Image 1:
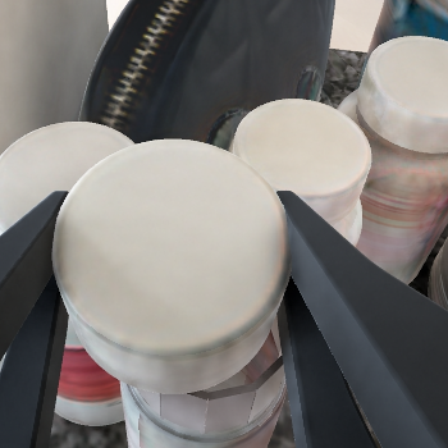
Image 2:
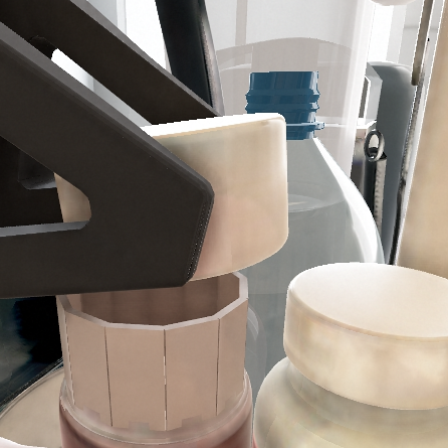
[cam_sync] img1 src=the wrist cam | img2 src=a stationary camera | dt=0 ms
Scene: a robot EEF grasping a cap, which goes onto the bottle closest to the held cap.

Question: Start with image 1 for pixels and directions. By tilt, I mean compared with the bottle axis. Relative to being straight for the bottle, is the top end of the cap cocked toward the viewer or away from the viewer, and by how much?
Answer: Toward the viewer, 6°

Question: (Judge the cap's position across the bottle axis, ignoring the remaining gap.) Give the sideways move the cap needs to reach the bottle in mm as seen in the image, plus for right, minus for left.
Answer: +7.4 mm

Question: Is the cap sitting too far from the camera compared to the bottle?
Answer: Yes
